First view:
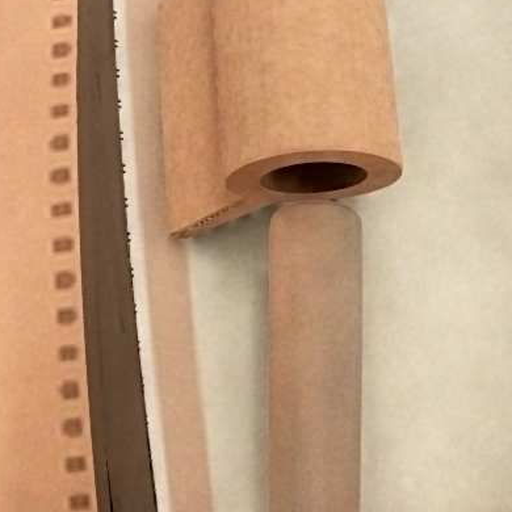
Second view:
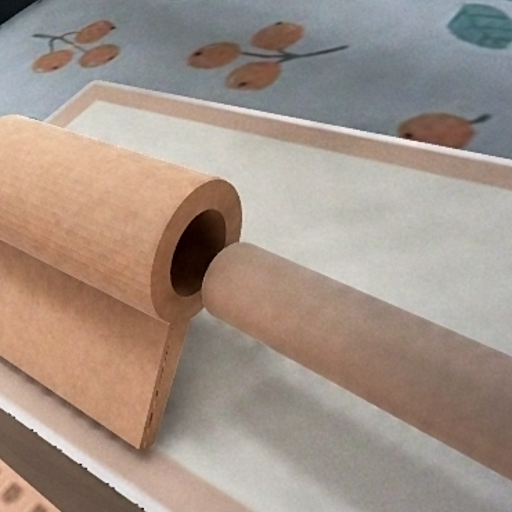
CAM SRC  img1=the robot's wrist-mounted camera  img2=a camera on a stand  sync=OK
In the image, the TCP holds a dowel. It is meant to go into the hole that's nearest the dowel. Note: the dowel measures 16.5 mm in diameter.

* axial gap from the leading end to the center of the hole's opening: 3 mm
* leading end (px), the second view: x=217, y=272
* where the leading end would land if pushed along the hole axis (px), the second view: x=203, y=267
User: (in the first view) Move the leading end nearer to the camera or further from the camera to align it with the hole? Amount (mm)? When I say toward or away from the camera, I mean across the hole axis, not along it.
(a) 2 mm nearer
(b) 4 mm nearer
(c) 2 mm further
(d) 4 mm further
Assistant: b
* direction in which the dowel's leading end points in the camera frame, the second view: [-0.68, -0.40, 0.61]
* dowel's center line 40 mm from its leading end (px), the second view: x=406, y=365
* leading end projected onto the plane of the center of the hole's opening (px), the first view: x=315, y=185
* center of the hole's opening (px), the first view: x=313, y=178
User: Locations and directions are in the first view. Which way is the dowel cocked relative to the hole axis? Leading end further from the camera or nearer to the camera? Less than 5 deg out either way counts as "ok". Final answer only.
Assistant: ok
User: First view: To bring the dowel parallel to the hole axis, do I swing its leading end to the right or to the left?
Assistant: left
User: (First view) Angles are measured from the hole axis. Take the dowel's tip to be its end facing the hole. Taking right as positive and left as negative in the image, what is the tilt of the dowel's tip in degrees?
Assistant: 4°
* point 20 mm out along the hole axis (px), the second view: x=287, y=289
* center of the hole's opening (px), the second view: x=199, y=253
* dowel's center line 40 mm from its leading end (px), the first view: x=314, y=419
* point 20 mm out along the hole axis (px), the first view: x=321, y=286
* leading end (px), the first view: x=316, y=202
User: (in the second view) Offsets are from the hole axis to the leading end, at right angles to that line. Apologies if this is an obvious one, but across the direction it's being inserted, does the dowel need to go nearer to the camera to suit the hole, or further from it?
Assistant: nearer
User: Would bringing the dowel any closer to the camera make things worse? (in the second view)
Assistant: No
